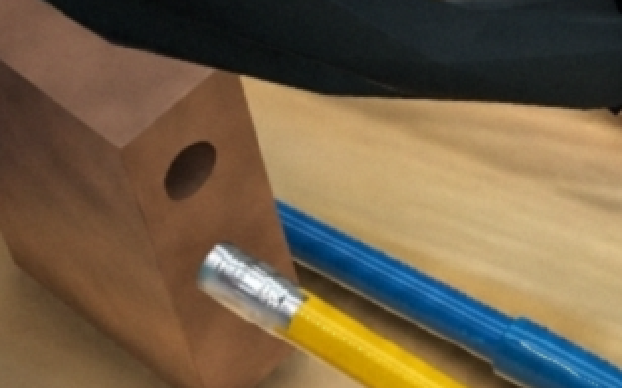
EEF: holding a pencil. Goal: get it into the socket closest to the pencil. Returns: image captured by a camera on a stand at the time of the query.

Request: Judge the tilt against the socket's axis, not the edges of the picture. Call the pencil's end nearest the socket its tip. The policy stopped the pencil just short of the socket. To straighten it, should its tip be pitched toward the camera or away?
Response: Its tip should be pitched away from the camera.
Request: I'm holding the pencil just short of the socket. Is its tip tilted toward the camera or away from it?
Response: Toward the camera.
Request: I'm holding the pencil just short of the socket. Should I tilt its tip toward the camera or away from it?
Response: Away from the camera.
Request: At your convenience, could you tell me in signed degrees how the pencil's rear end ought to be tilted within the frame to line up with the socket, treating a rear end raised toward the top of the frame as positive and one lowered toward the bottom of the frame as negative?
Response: -5°
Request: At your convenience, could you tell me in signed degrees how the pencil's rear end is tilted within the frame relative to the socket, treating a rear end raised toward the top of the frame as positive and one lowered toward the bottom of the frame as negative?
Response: +5°
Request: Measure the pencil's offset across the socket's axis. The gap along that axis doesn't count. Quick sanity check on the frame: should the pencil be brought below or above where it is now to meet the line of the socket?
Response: Above
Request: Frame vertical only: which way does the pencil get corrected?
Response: Toward the top
